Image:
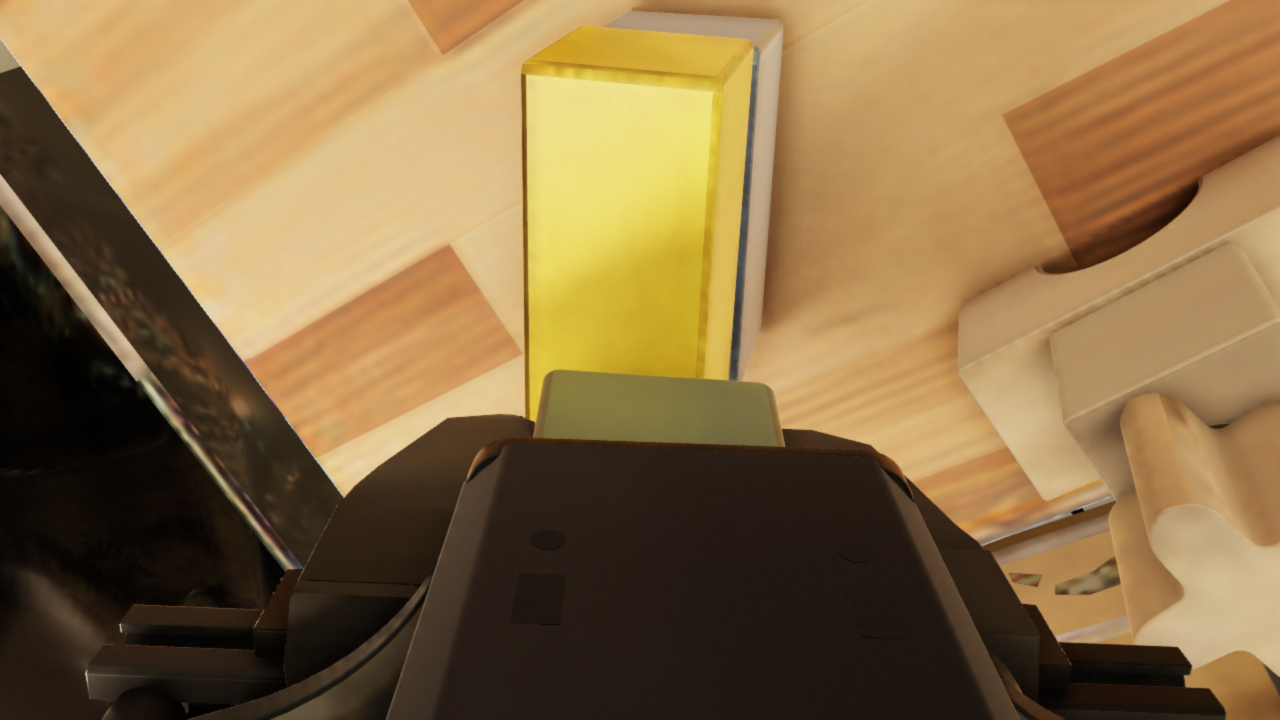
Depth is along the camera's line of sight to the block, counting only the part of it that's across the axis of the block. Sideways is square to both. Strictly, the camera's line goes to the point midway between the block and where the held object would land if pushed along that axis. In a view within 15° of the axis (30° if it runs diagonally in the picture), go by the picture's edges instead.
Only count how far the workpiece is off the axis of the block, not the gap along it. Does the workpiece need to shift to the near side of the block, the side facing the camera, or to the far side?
near
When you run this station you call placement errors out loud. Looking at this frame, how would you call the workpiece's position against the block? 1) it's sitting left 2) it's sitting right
2
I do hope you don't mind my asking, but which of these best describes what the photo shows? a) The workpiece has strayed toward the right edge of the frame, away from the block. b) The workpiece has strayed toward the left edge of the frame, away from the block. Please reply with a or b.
a
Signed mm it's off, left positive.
-18 mm
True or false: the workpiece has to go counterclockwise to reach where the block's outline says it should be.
True.
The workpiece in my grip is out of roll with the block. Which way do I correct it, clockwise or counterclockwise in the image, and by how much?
Counterclockwise, by 2°.
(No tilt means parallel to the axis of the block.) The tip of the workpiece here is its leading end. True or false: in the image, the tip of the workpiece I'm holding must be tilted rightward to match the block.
True
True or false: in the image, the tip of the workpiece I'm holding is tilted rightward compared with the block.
False
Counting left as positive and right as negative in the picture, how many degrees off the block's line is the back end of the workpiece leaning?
-13°
